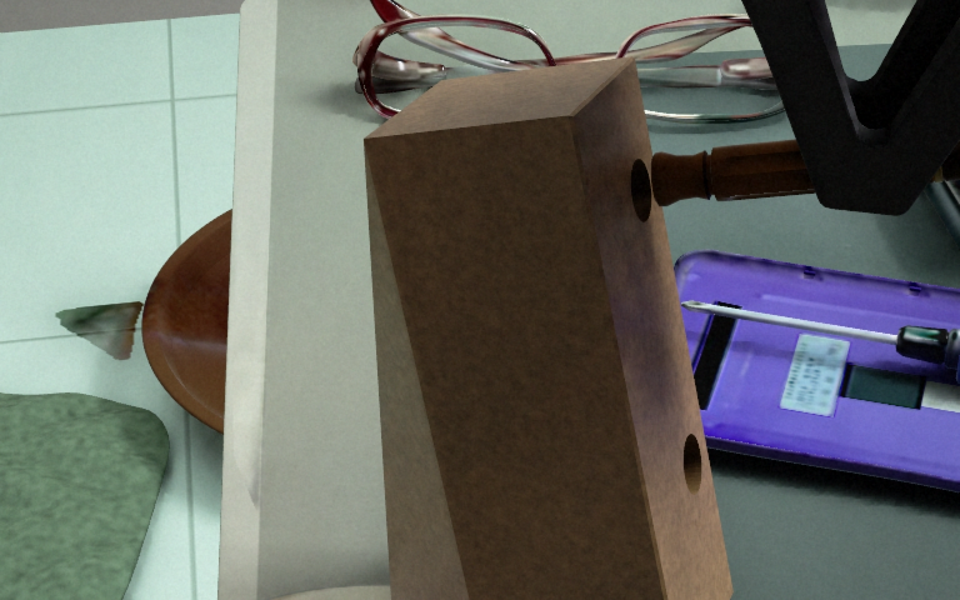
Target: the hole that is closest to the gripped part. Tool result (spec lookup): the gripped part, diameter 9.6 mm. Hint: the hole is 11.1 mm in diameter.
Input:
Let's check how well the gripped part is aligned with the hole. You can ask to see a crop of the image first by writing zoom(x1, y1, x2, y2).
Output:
zoom(620, 0, 880, 260)
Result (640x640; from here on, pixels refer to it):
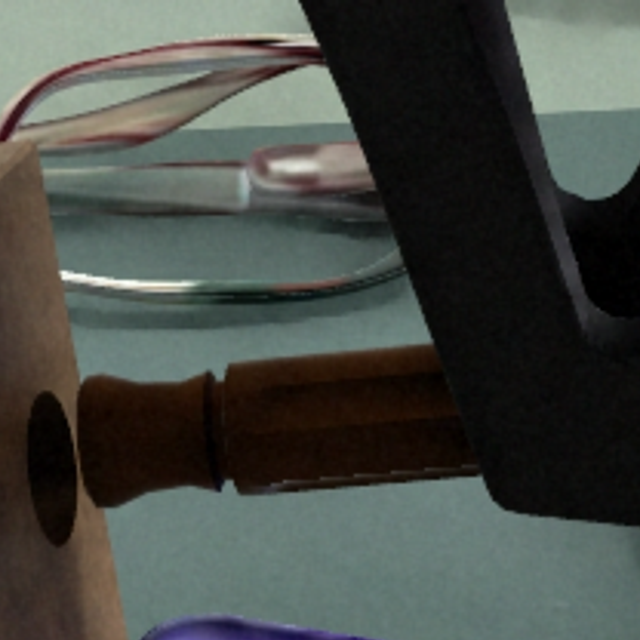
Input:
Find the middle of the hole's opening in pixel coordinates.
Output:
[52, 468]
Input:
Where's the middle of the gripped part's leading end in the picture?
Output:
[87, 442]
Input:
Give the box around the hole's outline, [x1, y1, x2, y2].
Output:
[26, 391, 77, 546]
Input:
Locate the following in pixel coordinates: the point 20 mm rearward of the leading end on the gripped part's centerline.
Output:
[371, 417]
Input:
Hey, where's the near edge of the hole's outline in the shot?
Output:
[27, 471]
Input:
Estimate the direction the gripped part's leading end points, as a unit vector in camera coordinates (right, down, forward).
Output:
[-0.96, 0.07, 0.27]
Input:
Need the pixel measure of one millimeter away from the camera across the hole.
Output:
4.4
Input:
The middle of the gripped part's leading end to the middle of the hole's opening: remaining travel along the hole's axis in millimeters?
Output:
2.7 mm
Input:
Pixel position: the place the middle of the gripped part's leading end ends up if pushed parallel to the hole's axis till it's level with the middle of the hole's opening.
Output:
[50, 446]
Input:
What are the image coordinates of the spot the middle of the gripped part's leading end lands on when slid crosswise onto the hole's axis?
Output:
[89, 465]
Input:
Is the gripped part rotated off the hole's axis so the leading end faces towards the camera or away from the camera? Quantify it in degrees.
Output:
Towards, 7.3°
